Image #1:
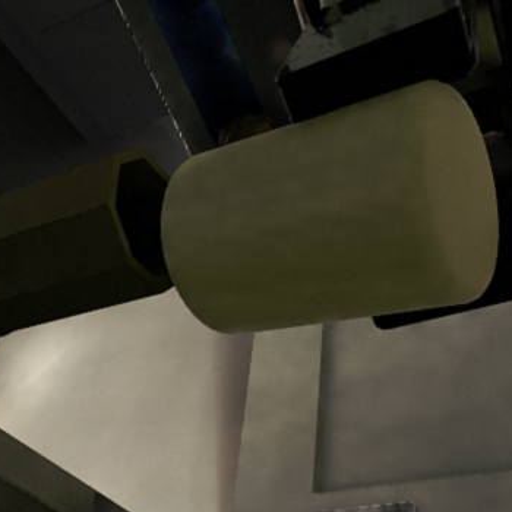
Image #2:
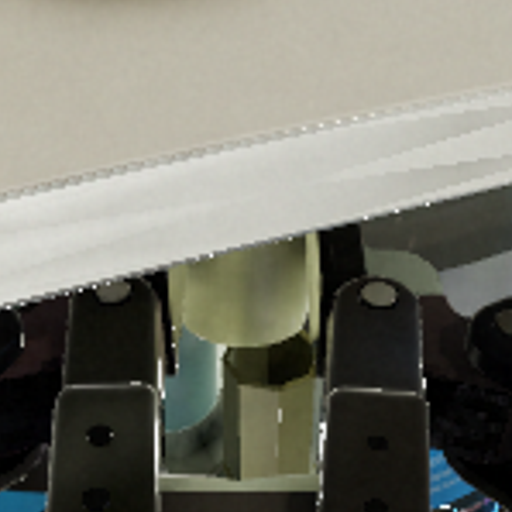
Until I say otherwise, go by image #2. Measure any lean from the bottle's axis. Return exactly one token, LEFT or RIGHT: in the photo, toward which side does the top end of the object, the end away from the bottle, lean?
RIGHT

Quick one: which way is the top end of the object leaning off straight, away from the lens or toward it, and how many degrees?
Away from the lens, 12°

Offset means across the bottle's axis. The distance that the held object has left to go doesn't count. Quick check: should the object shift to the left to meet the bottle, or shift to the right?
It should shift to the right.

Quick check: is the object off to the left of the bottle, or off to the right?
It's off to the left.

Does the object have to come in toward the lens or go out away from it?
in
